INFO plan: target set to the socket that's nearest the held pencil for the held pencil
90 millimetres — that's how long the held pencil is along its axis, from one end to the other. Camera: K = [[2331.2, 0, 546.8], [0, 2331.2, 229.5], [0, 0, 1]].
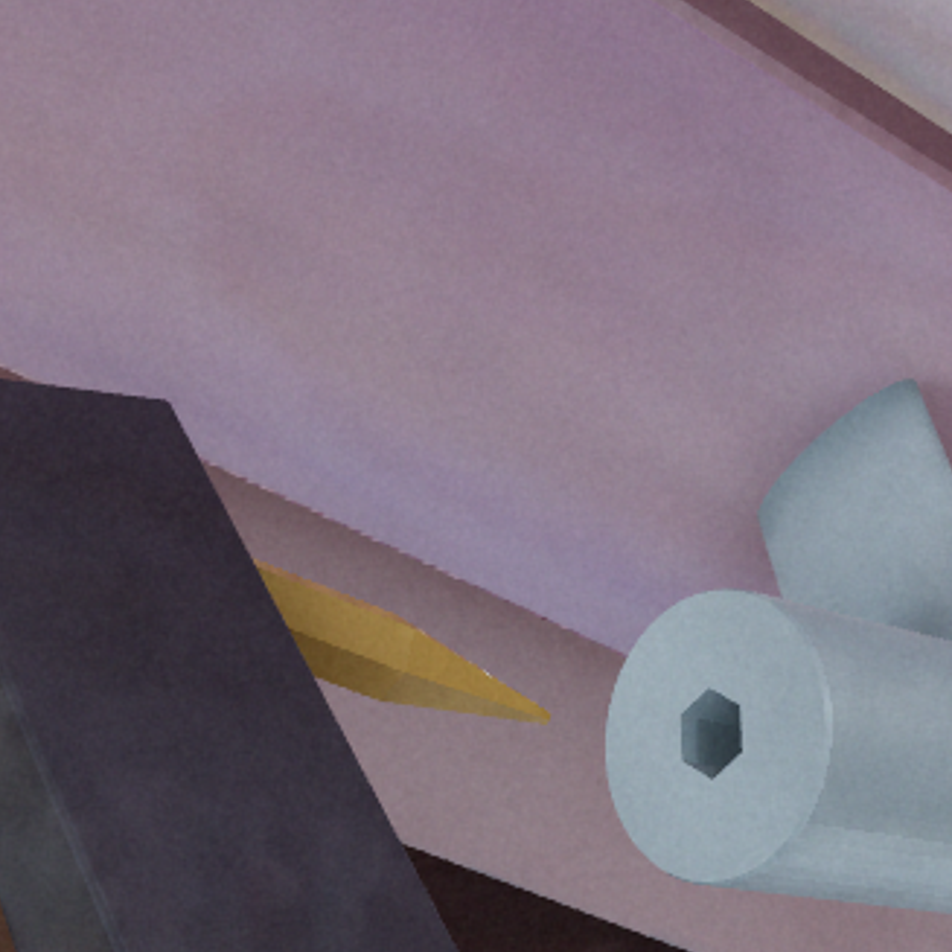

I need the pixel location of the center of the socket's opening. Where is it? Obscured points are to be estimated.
(710, 733)
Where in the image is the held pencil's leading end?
(546, 717)
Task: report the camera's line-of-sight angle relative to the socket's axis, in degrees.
41
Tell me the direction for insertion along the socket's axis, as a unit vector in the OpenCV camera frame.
[0.70, 0.26, 0.67]
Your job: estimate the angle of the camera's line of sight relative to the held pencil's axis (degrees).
58
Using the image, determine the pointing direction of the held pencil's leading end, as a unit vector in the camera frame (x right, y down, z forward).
[0.79, 0.40, 0.46]
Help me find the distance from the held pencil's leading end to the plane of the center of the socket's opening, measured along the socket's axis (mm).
23
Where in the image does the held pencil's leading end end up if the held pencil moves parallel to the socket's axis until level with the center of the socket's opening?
(745, 752)
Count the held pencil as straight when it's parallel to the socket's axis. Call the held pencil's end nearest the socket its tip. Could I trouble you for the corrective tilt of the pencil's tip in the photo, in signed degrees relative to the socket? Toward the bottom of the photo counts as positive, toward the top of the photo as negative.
-9°
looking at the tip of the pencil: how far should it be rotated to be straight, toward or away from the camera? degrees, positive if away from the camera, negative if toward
+13°
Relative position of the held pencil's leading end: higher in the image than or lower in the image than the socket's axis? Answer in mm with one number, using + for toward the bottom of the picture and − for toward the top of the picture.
1
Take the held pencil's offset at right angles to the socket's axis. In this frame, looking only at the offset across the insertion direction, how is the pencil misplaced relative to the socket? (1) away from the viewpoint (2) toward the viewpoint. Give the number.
2
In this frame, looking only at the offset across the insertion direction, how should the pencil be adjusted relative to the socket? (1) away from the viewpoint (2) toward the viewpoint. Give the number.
1
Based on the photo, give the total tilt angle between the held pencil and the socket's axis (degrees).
15
